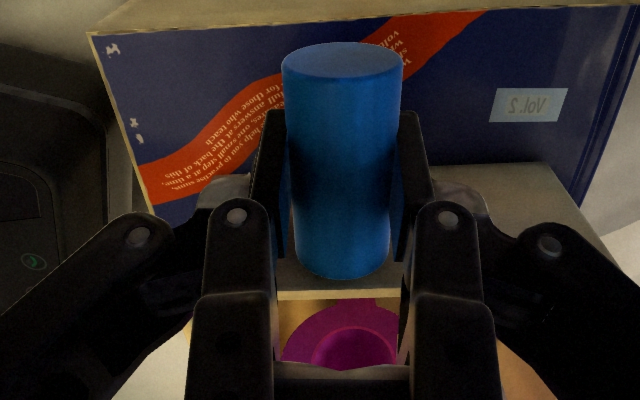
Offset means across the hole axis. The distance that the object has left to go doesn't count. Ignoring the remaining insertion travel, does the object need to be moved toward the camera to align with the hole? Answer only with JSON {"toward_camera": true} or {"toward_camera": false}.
{"toward_camera": true}
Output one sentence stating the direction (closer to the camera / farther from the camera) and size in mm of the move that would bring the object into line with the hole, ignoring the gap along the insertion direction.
Move it 2.3 mm closer to the camera.
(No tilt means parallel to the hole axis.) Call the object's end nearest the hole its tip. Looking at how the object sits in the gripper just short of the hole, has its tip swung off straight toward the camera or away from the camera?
Its tip has swung 3.5° toward the camera.
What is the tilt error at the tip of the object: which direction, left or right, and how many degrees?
Left, 4.3°
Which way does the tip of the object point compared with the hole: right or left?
Left
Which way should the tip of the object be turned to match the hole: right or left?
Right
